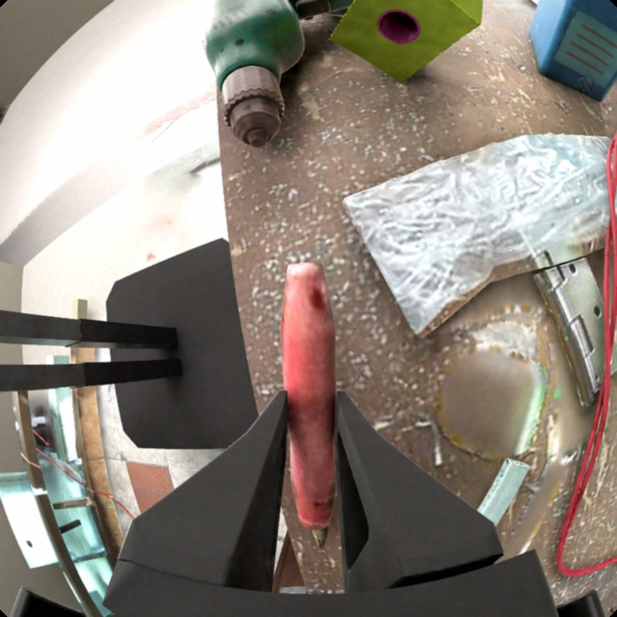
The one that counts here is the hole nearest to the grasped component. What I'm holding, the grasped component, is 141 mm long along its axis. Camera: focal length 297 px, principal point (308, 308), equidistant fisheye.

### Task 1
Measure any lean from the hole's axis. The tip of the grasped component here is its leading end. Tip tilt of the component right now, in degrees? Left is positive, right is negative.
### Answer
+24°
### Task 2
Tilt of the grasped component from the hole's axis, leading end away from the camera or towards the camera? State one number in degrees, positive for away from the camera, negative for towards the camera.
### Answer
-1
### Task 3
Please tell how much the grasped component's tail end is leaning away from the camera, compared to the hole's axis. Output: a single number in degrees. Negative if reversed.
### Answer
1
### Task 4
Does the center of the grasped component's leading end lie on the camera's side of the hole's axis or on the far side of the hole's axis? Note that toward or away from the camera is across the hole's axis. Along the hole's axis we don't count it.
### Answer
far side
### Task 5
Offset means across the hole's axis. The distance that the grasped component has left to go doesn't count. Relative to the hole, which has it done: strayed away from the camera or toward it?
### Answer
away
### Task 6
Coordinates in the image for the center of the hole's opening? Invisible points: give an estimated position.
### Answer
(398, 27)
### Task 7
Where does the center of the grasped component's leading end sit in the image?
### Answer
(304, 265)
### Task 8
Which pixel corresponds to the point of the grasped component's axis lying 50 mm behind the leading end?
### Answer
(308, 398)
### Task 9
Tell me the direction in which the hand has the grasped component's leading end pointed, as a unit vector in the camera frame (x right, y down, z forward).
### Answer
[-0.03, -1.00, -0.05]
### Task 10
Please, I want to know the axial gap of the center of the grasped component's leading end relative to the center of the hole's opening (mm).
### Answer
145 mm
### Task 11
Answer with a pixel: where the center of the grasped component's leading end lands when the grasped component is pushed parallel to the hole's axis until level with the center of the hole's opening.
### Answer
(404, 36)
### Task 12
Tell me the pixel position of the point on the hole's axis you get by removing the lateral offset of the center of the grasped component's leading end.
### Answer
(291, 257)
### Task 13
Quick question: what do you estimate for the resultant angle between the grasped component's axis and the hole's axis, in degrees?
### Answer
24°
